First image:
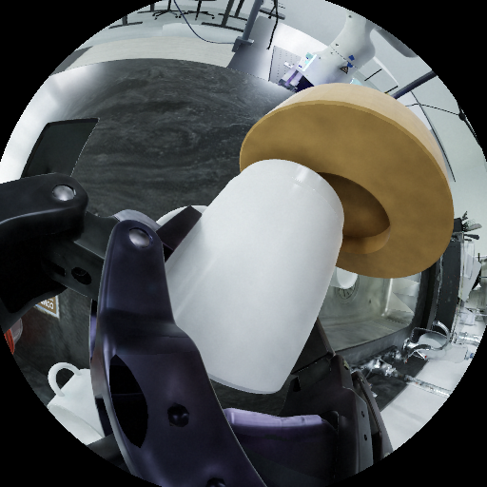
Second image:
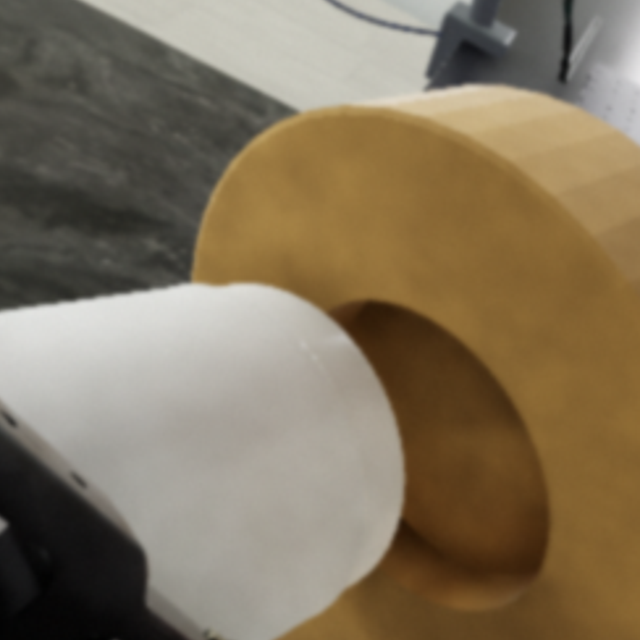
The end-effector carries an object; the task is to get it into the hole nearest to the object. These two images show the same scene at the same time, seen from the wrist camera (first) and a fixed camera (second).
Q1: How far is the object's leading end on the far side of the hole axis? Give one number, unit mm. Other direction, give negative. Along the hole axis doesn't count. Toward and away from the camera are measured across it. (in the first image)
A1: 0.3
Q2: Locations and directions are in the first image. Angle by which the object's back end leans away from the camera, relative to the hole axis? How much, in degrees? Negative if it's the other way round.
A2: -10
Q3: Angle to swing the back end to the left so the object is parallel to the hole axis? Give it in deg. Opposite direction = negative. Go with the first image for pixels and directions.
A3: 6
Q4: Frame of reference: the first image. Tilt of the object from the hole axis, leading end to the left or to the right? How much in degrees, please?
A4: 6° left
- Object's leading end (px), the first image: [287, 208]
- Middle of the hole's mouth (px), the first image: [334, 220]
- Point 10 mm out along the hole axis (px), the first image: [328, 232]
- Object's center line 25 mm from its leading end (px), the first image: [270, 240]
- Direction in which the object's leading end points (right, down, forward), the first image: [0.49, -0.77, 0.41]
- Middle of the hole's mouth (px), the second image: [410, 464]
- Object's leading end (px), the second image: [282, 441]
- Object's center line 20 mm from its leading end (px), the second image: [206, 469]
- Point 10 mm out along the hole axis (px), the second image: [375, 486]
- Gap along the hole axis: 9.4 mm
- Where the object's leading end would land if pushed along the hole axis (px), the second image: [316, 424]
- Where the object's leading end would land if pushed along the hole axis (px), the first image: [294, 197]
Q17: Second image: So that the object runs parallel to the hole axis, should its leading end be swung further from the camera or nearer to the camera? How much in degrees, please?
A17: 11° nearer
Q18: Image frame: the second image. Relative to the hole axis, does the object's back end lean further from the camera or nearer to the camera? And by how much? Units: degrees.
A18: 11° nearer
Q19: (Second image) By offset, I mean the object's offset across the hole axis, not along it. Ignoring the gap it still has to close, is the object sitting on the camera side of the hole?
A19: No
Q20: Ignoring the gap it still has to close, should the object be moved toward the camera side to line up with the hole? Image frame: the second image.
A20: Yes
